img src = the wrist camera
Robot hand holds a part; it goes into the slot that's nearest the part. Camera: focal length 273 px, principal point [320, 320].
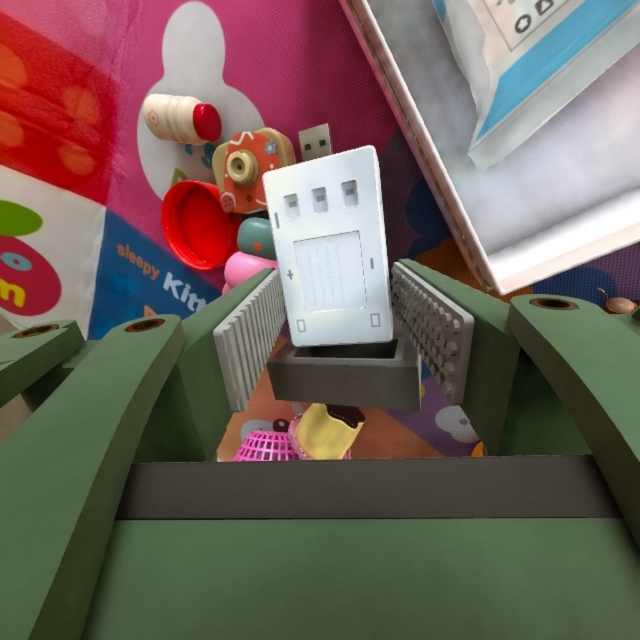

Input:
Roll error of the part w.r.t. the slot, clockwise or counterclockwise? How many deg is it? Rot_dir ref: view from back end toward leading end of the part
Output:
5° counterclockwise
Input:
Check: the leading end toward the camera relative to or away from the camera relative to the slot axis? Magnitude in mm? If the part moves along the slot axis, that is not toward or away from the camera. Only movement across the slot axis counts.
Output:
1.7 mm away
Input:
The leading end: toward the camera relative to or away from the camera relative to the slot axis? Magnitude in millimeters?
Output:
1.7 mm away
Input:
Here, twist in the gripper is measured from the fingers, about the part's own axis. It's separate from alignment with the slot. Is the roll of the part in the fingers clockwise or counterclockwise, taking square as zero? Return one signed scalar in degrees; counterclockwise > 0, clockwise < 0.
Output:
-13
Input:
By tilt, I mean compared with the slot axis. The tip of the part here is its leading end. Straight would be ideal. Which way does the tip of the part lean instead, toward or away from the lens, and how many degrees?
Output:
Toward the lens, 5°
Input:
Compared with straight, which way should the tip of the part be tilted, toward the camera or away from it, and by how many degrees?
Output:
Away from the camera, 5°
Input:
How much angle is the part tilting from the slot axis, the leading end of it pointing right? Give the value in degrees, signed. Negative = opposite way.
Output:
-1
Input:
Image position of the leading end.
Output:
[343, 338]
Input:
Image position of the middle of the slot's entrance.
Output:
[345, 347]
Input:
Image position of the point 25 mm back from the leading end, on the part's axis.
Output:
[336, 284]
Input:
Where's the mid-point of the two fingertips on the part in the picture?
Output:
[336, 289]
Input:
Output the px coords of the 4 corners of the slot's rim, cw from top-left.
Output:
[307, 339], [398, 338], [394, 358], [292, 357]
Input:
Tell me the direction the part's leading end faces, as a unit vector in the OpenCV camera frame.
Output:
[0.15, 0.96, 0.23]
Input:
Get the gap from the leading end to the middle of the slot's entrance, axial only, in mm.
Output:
3.9
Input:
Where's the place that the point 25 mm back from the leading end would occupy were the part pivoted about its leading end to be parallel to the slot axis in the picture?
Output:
[336, 285]
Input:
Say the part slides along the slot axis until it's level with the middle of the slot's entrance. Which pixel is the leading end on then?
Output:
[344, 346]
